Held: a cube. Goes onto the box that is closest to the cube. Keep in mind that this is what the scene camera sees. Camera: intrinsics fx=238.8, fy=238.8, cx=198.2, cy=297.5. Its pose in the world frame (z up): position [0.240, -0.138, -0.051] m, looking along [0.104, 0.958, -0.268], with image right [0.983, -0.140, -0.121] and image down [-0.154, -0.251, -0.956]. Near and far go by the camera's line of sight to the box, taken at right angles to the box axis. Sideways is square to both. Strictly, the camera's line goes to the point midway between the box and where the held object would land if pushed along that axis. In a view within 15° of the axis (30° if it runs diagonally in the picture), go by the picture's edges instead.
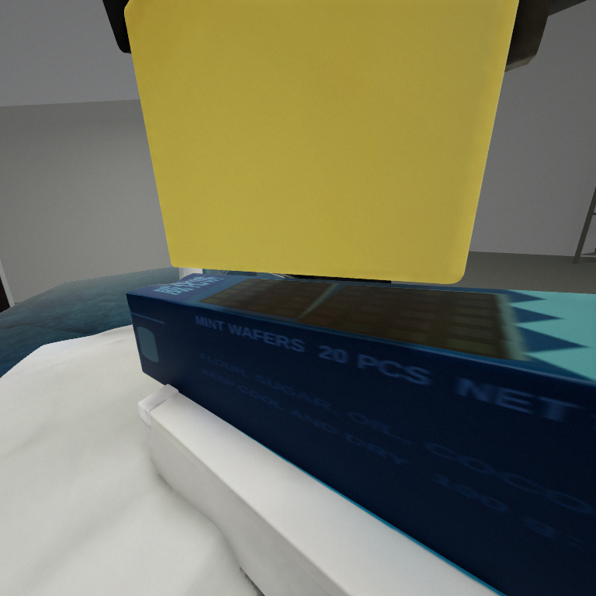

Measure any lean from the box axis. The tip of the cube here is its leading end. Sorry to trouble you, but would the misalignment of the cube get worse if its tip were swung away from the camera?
Yes
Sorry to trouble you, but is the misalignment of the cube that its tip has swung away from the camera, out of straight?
Yes
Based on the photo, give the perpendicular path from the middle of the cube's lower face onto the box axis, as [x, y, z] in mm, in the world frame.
[1.6, -1.6, 0.0]
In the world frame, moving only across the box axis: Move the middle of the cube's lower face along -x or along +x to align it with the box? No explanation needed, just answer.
+x
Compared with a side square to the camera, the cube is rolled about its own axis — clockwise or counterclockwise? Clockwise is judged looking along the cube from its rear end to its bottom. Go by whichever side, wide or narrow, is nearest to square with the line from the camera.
clockwise
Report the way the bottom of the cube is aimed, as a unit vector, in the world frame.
[0.05, 0.05, -1.00]
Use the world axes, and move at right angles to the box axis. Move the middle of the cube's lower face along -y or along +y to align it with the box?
-y
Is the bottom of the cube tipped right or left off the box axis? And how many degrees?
right, 1°
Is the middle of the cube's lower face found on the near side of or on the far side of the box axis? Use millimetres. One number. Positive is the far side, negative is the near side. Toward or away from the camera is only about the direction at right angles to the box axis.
0.4
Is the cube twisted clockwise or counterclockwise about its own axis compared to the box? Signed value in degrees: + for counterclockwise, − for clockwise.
-1
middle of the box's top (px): [319, 297]
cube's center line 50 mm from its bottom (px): [311, 63]
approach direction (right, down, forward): [0.12, 0.96, 0.27]
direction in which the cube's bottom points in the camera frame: [0.16, 0.93, 0.32]
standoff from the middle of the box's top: 17.9 mm
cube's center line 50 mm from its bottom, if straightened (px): [314, 68]
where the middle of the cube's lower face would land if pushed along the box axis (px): [313, 296]
